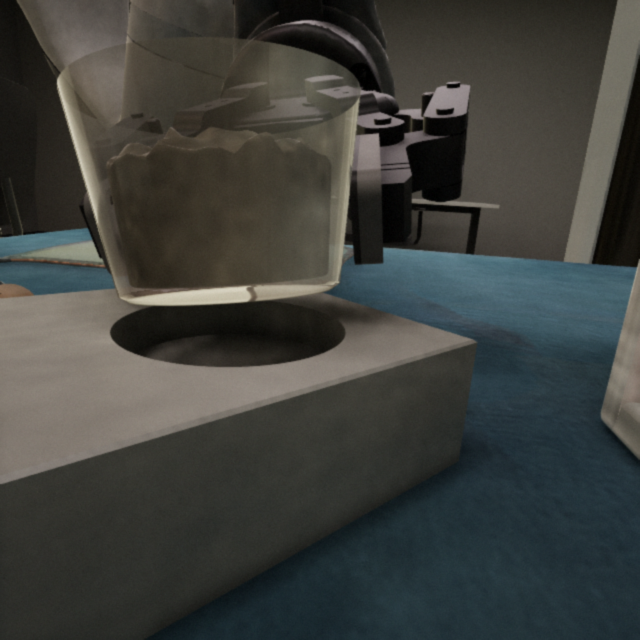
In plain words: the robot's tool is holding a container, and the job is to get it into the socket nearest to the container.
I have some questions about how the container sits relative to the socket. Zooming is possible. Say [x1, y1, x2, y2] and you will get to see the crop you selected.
[110, 50, 500, 440]
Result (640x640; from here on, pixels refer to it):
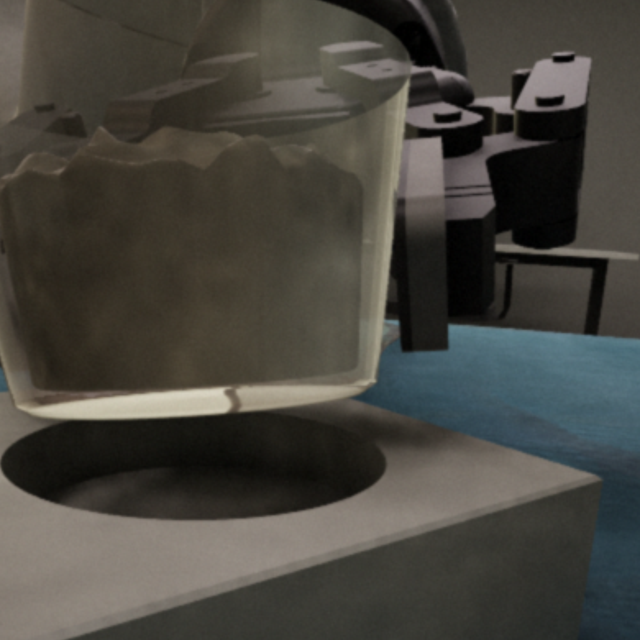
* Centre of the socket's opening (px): (202, 451)
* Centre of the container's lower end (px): (203, 399)
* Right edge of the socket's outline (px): (382, 452)
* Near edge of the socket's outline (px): (201, 520)
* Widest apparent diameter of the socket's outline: 386 px
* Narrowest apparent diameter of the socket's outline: 112 px
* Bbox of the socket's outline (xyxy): [0, 407, 386, 520]
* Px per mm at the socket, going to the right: 7.4
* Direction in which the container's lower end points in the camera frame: [0.05, 0.99, 0.15]
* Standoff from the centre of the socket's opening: 7.3 mm
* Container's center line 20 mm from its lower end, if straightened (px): (204, 247)
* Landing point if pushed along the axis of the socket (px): (202, 451)
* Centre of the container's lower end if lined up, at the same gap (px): (202, 399)
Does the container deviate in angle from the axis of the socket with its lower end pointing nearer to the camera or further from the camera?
Nearer
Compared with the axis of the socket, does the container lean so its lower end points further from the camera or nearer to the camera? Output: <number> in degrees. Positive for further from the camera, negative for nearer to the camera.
-8
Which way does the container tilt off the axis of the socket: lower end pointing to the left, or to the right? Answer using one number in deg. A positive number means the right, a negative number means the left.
5
